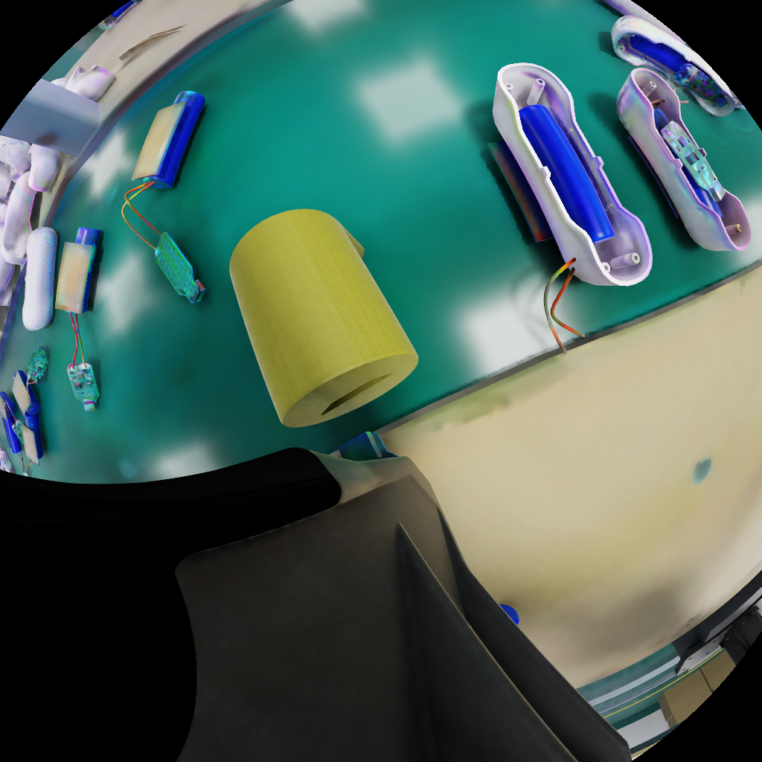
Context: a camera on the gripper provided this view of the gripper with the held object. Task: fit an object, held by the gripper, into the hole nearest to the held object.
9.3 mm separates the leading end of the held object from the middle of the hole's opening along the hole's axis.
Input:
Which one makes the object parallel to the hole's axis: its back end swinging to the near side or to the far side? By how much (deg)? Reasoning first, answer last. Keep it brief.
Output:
If it were straight, the object would be seen about 84° from end-on
It's seen about 85° from end-on
Its back end leans 85 - 84 = 1° to the far side, so its leading end points to the near side
Answer: 1° to the near side
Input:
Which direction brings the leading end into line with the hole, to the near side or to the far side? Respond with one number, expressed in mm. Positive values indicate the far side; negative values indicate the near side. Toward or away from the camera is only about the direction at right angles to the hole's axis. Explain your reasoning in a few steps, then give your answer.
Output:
Leading end at [354, 438], hole at [352, 394]
Gap along the axis ≈ 9.3 mm
Pushed straight in, it lands at [339, 407]
Its miss has a component of 5.9 px to the far side
Scale that way ≈ 0.9 px/mm
Offset = 5.9 / 0.9 = 6.6 mm
Answer: -6.6
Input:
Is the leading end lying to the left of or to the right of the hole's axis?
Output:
left
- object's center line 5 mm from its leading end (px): [362, 455]
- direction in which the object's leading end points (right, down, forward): [-0.44, -0.87, 0.22]
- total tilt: 1°
